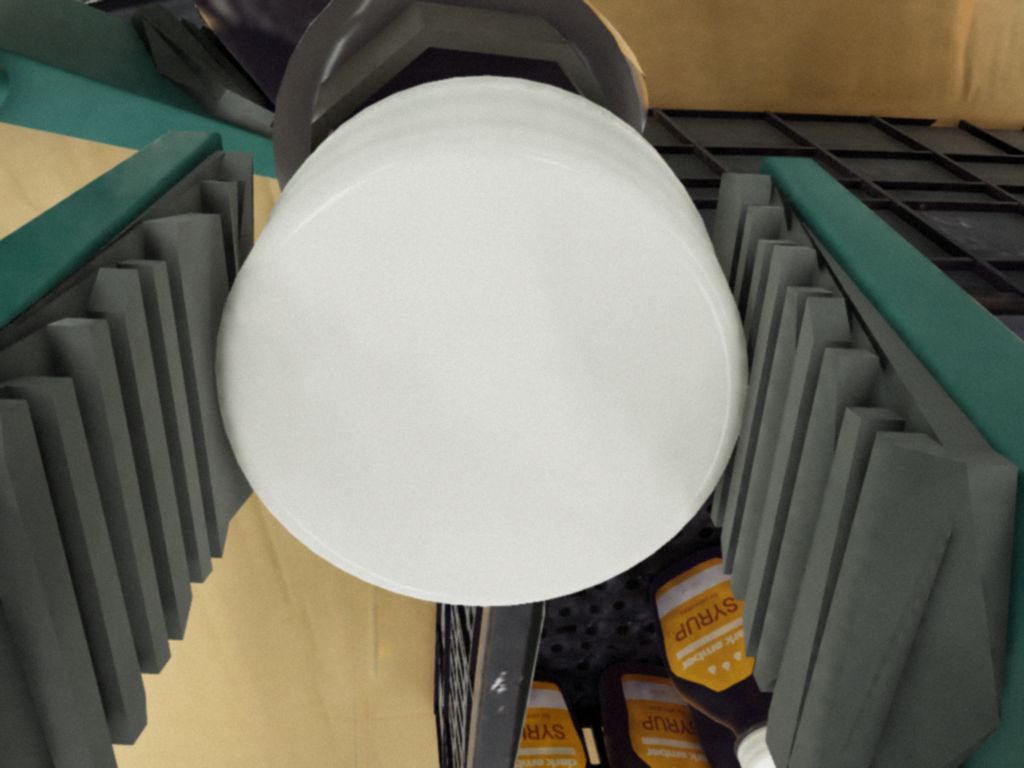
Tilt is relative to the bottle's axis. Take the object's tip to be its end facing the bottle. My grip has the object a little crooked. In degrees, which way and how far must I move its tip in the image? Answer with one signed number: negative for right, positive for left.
6.4°
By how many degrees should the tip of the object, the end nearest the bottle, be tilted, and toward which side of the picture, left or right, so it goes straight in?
6.4° to the left
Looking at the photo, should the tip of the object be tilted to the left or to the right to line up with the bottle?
To the left.
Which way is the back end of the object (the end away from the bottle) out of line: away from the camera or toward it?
Toward it
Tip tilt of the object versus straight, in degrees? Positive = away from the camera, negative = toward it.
+1.6°
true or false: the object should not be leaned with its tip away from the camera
true
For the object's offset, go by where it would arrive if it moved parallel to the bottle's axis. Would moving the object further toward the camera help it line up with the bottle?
Yes
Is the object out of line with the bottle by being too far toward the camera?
No
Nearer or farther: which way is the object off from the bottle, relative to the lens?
Farther
